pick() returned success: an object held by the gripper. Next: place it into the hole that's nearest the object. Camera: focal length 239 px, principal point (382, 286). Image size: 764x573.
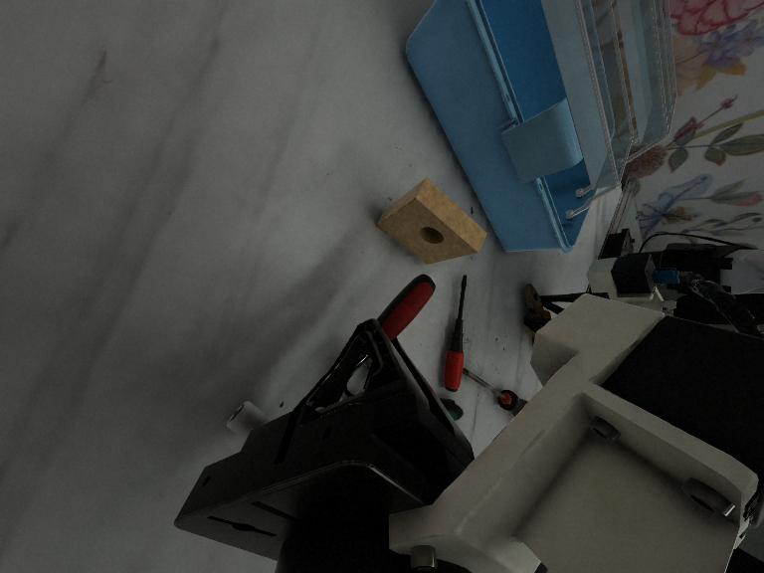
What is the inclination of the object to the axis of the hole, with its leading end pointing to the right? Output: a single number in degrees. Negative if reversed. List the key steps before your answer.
Leading end at (429, 279)
50 mm back along its center line: (382, 330)
If it were straight, that would be at (400, 343)
The difference has a component of 21.8 px to the left
At about 1.52 px/mm, that's 21.8 / 1.52 = 14.3 mm
Its tail end leans asin(14.3 / 50) = 17° that way, so its leading end points to the right
Final answer: 17
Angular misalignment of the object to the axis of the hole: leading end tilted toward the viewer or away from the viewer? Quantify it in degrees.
1° away
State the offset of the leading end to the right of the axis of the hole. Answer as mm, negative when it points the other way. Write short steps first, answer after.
Leading end at (429, 279), hole at (430, 235)
Gap along the axis ≈ 33.6 mm
Pushed straight in, it lands at (446, 241)
Its miss has a component of 16.9 px to the right
Scale that way ≈ 1.33 px/mm
Offset = 16.9 / 1.33 = 12.7 mm
Final answer: 12.7
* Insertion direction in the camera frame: [0.44, -0.86, 0.27]
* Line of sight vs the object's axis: 67°
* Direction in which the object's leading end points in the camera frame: [0.68, -0.69, 0.24]
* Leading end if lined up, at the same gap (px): (413, 272)
